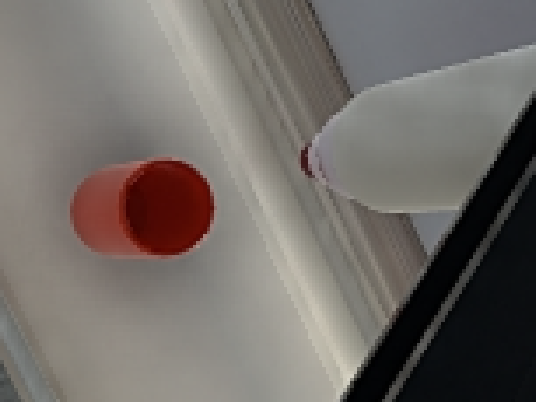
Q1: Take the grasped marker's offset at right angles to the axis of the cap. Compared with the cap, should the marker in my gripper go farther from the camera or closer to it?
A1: It should go closer to the camera.

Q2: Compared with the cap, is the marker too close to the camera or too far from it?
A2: Too far

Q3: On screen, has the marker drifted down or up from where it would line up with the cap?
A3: Up

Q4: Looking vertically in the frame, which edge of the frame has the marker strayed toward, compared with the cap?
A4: The top edge
